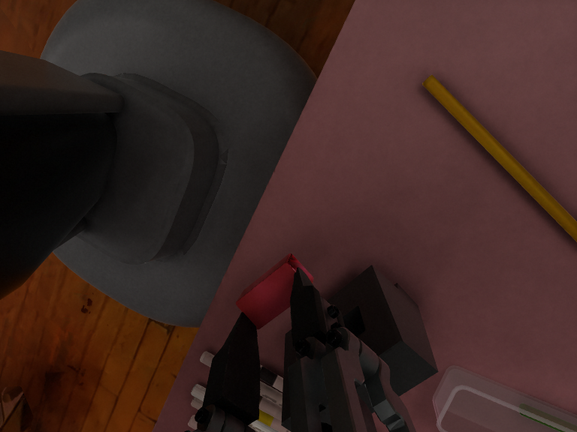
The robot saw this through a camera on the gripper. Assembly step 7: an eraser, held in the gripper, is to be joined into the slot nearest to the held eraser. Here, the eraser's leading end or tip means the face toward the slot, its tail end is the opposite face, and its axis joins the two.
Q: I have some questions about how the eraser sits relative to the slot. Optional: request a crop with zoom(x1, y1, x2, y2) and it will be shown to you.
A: zoom(210, 240, 390, 420)
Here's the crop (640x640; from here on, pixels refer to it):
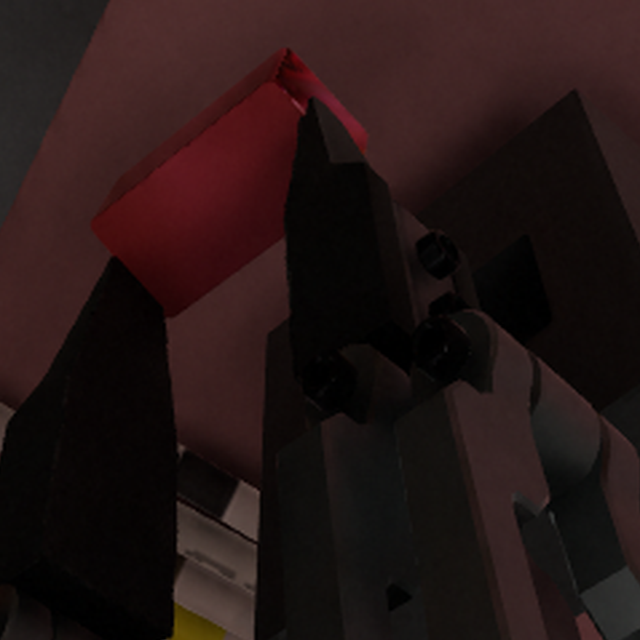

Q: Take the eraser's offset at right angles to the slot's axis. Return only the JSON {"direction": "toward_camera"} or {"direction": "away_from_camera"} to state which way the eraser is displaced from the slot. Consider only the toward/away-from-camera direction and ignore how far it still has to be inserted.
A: {"direction": "away_from_camera"}

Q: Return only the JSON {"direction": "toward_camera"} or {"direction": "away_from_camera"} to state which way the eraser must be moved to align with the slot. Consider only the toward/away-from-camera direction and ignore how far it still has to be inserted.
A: {"direction": "toward_camera"}

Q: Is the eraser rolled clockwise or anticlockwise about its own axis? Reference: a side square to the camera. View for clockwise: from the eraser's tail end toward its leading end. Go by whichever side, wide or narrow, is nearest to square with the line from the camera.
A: Clockwise

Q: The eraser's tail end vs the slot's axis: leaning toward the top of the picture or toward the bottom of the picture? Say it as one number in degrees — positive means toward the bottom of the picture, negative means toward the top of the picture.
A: -9

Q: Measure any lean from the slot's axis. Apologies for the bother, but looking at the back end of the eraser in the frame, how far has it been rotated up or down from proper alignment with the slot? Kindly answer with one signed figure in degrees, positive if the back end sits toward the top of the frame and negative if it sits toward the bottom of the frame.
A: +9°

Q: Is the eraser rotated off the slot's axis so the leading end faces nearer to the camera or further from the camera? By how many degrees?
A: Nearer, 9°

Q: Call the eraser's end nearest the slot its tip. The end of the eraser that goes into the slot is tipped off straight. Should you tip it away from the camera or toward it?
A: away

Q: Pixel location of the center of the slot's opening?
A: (434, 353)

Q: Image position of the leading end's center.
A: (272, 229)

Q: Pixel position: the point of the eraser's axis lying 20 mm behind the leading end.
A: (186, 135)

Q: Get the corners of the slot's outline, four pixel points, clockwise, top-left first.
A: (333, 379), (528, 231), (553, 321), (336, 479)

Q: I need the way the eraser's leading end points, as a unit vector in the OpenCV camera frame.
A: [0.66, 0.75, 0.07]

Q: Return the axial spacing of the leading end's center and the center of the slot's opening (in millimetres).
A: 34.2 mm

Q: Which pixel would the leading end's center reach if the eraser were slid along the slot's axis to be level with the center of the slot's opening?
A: (423, 349)

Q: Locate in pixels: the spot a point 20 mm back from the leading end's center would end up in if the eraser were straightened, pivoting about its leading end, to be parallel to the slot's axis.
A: (176, 153)

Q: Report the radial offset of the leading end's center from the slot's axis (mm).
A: 3.1 mm
